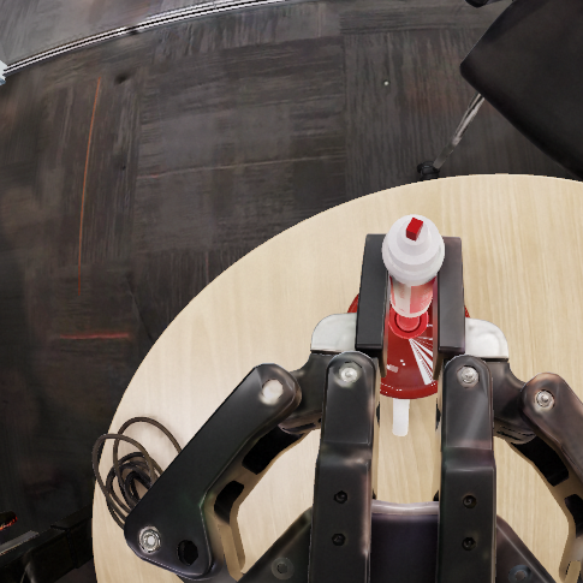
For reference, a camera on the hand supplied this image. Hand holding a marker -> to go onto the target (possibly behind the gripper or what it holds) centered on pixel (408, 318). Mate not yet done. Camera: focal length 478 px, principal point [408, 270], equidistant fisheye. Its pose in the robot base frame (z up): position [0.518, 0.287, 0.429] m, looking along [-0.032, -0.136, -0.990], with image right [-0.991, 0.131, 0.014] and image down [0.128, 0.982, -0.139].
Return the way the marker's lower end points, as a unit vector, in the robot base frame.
[0.00, 0.06, -1.00]
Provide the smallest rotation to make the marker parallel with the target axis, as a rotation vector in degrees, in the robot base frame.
[-4, 0, 0]
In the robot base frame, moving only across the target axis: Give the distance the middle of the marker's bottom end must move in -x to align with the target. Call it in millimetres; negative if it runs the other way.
-2
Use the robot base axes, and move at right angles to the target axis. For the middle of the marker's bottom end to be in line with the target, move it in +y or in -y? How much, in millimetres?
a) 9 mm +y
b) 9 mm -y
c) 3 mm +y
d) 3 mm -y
a
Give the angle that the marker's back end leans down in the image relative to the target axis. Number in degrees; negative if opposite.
-4
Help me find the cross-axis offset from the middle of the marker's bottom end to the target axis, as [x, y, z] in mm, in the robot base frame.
[2.1, 8.9, 0.0]
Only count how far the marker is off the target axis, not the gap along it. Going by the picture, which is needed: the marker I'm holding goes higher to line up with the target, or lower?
lower
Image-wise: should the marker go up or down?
Down
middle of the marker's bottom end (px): [410, 297]
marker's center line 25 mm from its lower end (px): [411, 288]
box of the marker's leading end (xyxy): [390, 278, 430, 317]
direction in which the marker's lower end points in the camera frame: [0.00, 0.20, 0.98]
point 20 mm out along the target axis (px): [409, 316]
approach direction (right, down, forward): [-0.01, 0.14, 0.99]
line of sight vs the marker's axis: 8°
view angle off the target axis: 2°
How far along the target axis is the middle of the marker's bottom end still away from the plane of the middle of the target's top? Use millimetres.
Unclear when looking along the axis: about 0 to 15 mm. A look from the side would settle it.
